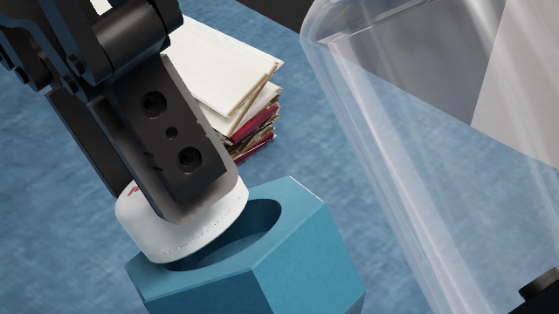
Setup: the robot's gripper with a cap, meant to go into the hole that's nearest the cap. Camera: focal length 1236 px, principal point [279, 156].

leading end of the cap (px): [198, 225]
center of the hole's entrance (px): [220, 234]
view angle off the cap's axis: 71°
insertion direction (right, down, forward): [0.40, 0.86, 0.32]
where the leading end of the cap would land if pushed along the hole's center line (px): [203, 235]

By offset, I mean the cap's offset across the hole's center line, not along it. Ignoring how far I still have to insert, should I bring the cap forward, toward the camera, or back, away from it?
I should bring it forward.

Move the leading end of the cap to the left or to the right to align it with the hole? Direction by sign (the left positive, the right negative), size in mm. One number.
-4.2

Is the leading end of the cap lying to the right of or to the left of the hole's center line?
left

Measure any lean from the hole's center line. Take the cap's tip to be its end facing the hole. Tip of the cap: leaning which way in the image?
Right
